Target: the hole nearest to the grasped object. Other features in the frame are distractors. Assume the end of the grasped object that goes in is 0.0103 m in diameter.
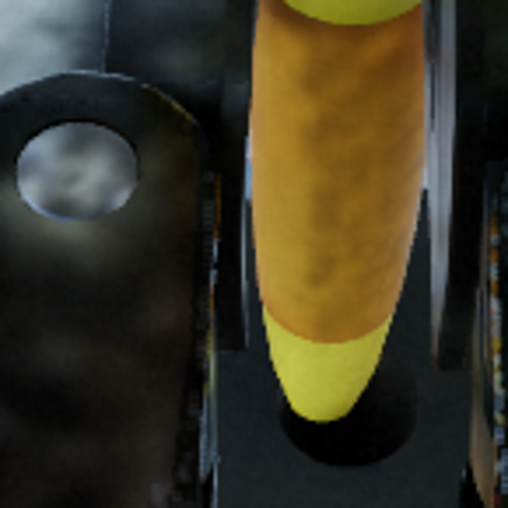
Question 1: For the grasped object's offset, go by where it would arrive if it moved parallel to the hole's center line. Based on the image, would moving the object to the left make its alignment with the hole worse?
Yes
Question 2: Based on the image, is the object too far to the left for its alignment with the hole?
Yes
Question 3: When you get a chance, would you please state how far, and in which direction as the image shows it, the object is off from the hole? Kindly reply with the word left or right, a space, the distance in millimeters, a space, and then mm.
left 2.0 mm
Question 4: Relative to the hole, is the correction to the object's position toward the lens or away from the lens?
Away from the lens
